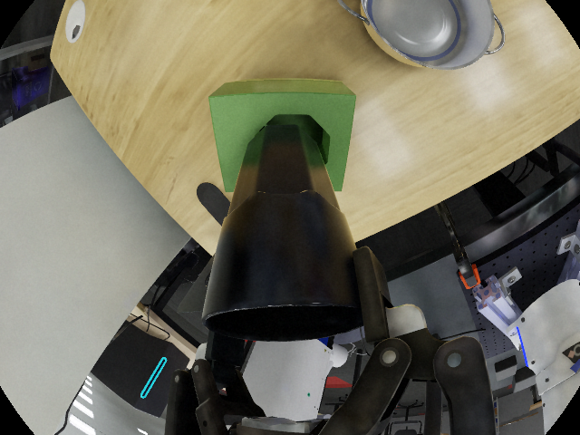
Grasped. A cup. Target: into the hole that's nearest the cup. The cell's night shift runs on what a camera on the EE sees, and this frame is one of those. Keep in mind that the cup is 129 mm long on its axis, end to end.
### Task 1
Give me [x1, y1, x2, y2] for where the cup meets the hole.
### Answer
[90, 50, 430, 390]
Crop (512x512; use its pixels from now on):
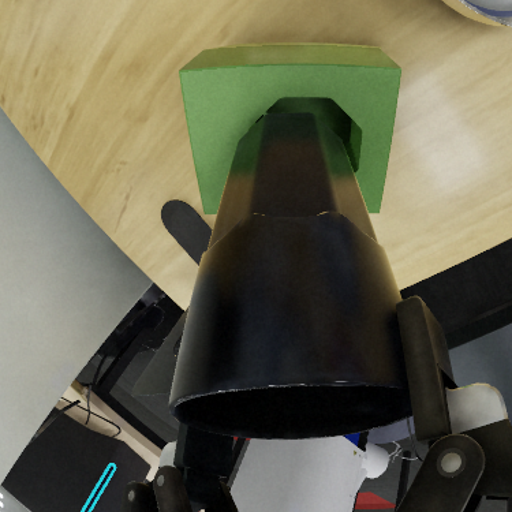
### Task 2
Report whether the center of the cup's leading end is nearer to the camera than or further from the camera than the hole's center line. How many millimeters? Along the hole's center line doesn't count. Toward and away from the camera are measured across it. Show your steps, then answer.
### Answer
Leading end at (289, 155), hole at (305, 150)
Gap along the axis ≈ 4.5 mm
Pushed straight in, it lands at (290, 151)
Its miss has a component of 1.4 px further from the camera
Scale that way ≈ 1.66 px/mm
Offset = 1.4 / 1.66 = 0.8 mm
Answer: 0.8 mm further
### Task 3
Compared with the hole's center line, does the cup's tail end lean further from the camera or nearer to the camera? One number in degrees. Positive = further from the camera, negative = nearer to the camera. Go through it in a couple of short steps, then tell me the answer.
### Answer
Leading end at (289, 155)
50 mm back along its center line: (292, 224)
If it were straight, that would be at (288, 214)
The difference has a component of 11.3 px further from the camera
At about 1.91 px/mm, that's 11.3 / 1.91 = 5.9 mm
Its tail end leans asin(5.9 / 50) = 7° that way, so its leading end points nearer to the camera
Answer: +7
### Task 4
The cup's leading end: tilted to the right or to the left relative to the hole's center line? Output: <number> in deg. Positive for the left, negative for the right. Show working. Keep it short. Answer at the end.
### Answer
Leading end at (289, 155)
50 mm back along its center line: (292, 224)
If it were straight, that would be at (288, 214)
The difference has a component of 4.1 px to the right
At about 2.44 px/mm, that's 4.1 / 2.44 = 1.7 mm
Its tail end leans asin(1.7 / 50) = 2° that way, so its leading end points to the left
Answer: +2
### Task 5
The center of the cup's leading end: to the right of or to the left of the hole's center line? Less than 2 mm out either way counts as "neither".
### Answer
Left
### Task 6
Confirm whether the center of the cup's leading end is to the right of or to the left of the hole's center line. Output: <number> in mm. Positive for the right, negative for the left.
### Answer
-7.9
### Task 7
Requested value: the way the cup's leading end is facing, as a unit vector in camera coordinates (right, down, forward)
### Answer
[-0.05, -0.78, 0.63]
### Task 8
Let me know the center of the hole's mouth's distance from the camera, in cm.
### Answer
18.6 cm
